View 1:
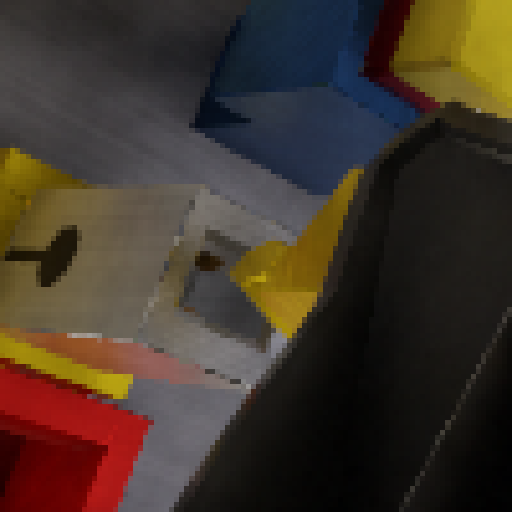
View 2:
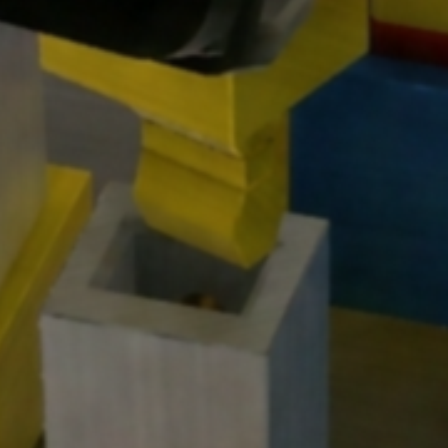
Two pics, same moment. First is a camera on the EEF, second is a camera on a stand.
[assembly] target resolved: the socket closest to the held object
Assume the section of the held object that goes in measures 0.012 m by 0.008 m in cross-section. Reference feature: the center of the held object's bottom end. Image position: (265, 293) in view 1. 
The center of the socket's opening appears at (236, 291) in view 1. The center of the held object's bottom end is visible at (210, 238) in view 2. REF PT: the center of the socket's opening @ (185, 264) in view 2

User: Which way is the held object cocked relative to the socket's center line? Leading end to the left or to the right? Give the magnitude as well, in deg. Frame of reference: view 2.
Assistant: right, 1°
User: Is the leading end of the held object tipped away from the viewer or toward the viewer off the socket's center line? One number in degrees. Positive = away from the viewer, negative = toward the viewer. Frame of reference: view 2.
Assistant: -3
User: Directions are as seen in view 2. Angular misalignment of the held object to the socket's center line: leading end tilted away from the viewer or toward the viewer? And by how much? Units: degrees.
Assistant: toward, 3°
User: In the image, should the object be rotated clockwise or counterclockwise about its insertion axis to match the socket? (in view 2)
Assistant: counterclockwise
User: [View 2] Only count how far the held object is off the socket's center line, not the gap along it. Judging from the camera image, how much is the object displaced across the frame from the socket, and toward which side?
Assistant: 2.3 mm toward the right
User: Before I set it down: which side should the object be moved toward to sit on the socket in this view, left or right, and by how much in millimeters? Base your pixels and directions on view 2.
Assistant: Left, 2.3 millimeters
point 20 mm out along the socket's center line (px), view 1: (331, 297)
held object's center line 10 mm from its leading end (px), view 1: (311, 291)
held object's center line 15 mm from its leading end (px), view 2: (206, 102)
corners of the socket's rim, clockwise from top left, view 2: (129, 217), (276, 244), (244, 312), (93, 284)
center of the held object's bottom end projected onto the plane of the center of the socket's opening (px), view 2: (211, 264)
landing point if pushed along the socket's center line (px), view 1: (251, 292)
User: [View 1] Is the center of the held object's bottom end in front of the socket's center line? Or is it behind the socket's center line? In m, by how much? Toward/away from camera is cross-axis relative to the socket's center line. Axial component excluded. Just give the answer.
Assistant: behind, 0.0023 m
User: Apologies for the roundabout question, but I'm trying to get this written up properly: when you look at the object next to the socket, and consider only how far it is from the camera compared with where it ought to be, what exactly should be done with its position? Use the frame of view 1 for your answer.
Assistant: Move it closer to the camera
